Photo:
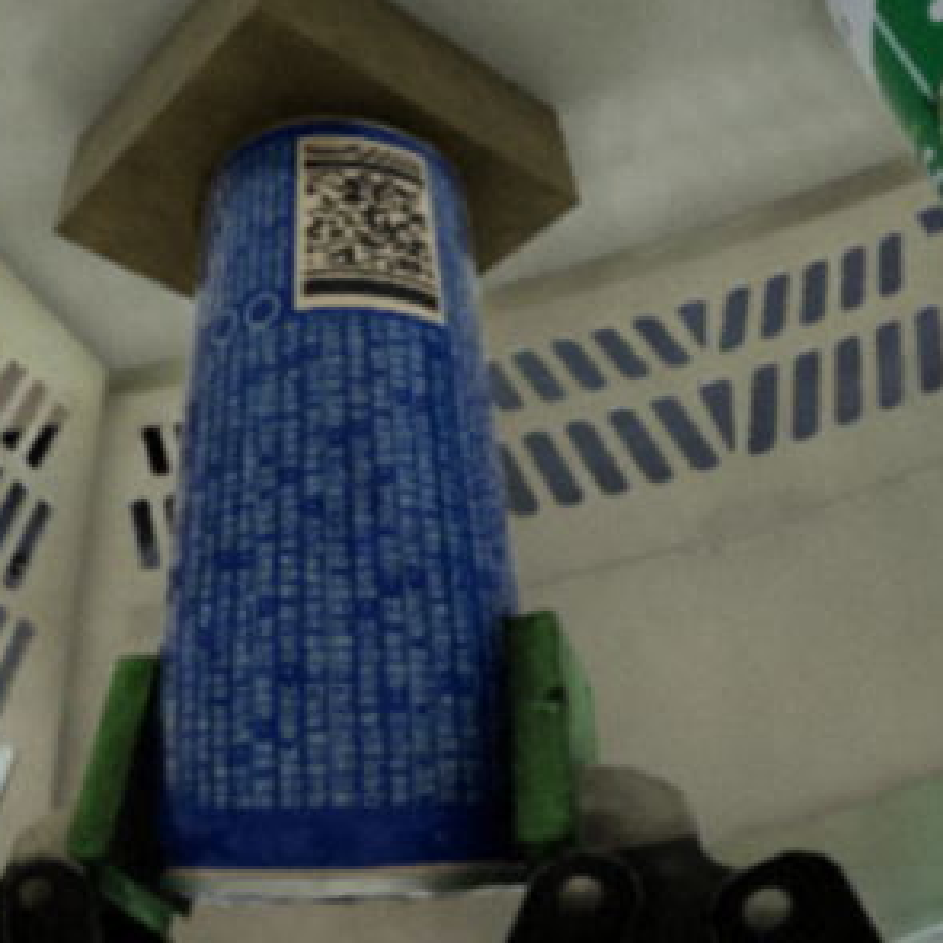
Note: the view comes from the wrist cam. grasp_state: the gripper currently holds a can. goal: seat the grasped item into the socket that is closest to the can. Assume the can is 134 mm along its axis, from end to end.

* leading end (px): [335, 198]
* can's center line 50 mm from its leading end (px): [339, 406]
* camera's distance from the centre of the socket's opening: 20.4 cm

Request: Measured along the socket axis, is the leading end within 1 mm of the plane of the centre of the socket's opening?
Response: yes
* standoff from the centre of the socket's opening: 1 mm
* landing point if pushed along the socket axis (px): [335, 196]

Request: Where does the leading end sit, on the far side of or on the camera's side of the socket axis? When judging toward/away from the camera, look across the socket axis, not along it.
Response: camera's side
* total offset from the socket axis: 9 mm
